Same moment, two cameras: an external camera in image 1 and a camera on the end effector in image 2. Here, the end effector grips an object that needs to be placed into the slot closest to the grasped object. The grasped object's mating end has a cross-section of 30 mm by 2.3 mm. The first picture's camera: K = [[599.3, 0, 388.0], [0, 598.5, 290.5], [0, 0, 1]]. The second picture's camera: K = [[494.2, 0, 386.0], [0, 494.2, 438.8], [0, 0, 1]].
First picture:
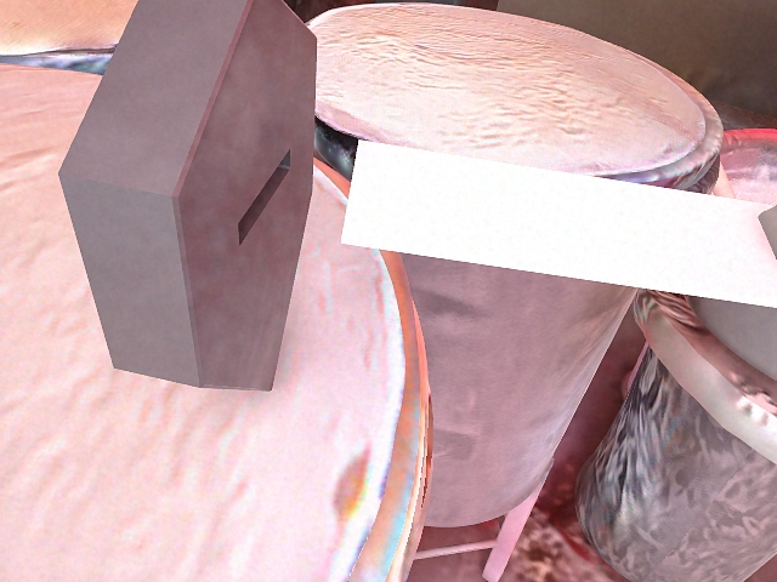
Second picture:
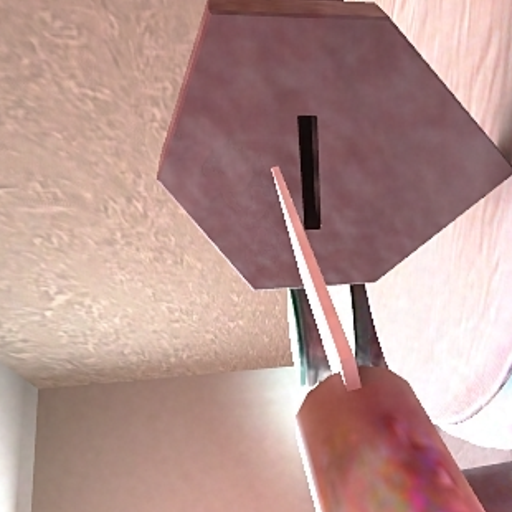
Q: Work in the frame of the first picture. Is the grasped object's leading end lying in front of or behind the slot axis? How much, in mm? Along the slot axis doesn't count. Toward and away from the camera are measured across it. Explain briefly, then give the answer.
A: The first picture: leading end at [350, 187], slot at [266, 193]
The second picture: leading end at [290, 223], slot at [310, 177]
Let g be the gap along the axis, d the offset away from the first picture's camera, and s the offset downward in the first picture
s ≈ -4.7 mm
In the first picture it looks 16.3 mm out along the axis: 0.96 g + 0.29 d + 0.01 s = 16.3
In the second picture it looks -9.4 mm across the axis (right is positive): 0.74 d + 0.67 s = -9.4
Solving: g = 19.6 mm, d = -8.4 mm
Final answer: In front, 8.4 mm

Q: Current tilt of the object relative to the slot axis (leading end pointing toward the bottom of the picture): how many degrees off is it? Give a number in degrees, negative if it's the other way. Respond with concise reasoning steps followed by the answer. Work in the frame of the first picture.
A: Leading end at [350, 187]
50 mm back along its center line: [584, 227]
If it were straight, that would be at [593, 236]
The difference has a component of 8.2 px toward the top of the picture
At about 4.93 px/mm, that's 8.2 / 4.93 = 1.7 mm
Its rear end leans asin(1.7 / 50) = 2° that way, so its leading end points toward the bottom of the picture
Final answer: 2

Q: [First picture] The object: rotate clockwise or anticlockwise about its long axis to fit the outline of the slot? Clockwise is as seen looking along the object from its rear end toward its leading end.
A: Clockwise

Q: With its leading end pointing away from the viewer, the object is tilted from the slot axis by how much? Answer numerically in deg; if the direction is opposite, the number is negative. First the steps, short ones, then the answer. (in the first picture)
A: If it were straight, the object would be seen about 80° from end-on
It's seen about 89° from end-on
Its rear end leans 89 - 80 = 9° away from the viewer, so its leading end points toward the viewer
Final answer: -9

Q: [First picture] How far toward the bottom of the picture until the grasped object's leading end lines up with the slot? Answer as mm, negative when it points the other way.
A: 4.7

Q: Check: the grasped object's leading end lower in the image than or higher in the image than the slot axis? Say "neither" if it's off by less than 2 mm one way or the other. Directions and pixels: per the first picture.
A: Higher

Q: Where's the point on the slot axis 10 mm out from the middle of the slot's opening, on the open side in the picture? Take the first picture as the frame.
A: [310, 202]

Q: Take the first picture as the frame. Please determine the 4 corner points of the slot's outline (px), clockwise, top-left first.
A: [290, 148], [290, 168], [239, 246], [238, 223]

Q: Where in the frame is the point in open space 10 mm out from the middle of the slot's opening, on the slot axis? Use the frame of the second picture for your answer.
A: [314, 191]

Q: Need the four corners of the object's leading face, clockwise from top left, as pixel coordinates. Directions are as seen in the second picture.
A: [271, 167], [278, 165], [306, 271], [300, 273]

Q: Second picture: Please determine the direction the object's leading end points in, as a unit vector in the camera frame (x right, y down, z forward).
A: [-0.28, -0.65, 0.71]

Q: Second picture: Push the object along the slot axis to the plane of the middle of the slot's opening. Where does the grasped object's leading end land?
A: [283, 193]

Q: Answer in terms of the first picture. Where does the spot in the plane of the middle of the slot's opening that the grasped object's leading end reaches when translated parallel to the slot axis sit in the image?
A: [258, 169]

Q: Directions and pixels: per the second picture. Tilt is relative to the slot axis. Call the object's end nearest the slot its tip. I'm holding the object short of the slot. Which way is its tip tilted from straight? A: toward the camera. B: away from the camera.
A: B

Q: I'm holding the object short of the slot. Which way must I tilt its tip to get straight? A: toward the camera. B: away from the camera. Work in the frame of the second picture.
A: A
